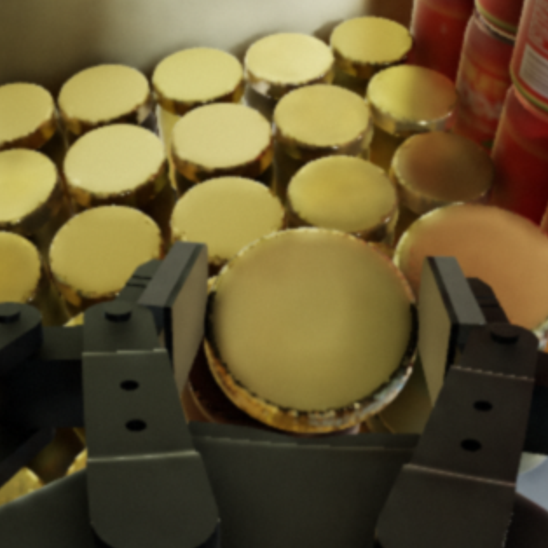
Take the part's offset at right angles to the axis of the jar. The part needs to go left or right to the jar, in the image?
Left
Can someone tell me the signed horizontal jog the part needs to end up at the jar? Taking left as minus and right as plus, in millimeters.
-10.0 mm
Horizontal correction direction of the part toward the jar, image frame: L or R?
L
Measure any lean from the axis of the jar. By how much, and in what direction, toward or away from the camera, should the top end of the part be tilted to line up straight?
7° away from the camera
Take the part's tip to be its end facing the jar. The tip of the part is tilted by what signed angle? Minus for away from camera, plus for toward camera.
-7°
